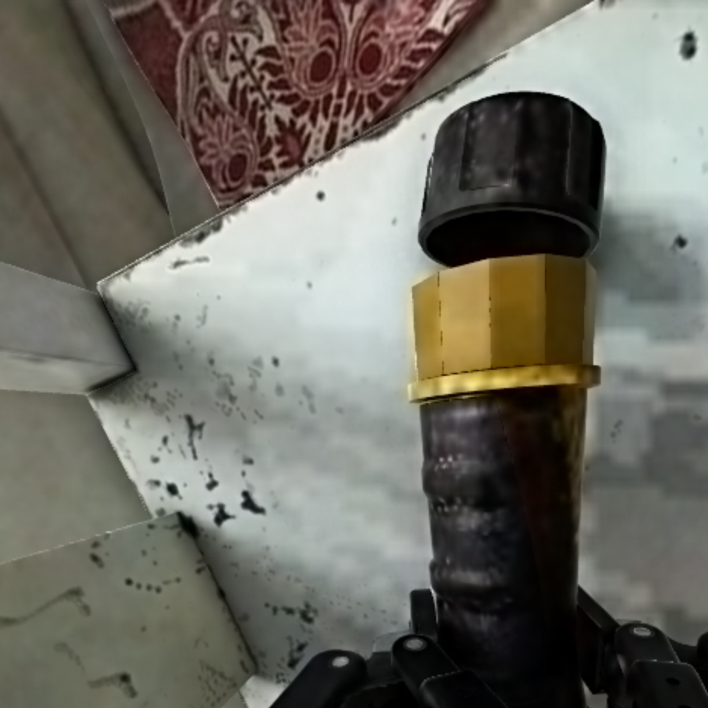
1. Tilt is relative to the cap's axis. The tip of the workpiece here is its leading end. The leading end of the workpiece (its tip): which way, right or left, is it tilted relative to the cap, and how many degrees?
Left, 8°

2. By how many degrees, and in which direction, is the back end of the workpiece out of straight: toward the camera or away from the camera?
2°, away from the camera

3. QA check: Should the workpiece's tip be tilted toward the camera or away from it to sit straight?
The tip should be tilted 2° away from the camera.

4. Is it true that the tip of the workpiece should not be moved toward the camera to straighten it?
Yes

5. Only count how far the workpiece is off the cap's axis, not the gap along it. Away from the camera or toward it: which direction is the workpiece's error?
Toward the camera.

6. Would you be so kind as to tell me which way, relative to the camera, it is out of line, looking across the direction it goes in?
Toward the camera
